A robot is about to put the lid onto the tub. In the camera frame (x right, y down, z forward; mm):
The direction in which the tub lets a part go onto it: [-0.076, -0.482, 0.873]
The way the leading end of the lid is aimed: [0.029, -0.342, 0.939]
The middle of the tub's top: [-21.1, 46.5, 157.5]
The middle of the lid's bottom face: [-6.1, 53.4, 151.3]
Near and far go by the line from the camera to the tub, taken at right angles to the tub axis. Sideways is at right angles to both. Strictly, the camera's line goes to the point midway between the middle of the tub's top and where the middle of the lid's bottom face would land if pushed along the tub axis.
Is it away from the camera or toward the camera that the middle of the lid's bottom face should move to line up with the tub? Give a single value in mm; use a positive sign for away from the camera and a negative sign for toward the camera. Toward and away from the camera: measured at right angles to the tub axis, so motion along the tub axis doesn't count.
-2
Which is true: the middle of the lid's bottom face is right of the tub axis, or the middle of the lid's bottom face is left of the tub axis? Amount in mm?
14 mm right
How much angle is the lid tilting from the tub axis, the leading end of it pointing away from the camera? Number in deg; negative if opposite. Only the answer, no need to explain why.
9
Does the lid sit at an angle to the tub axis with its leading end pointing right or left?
right
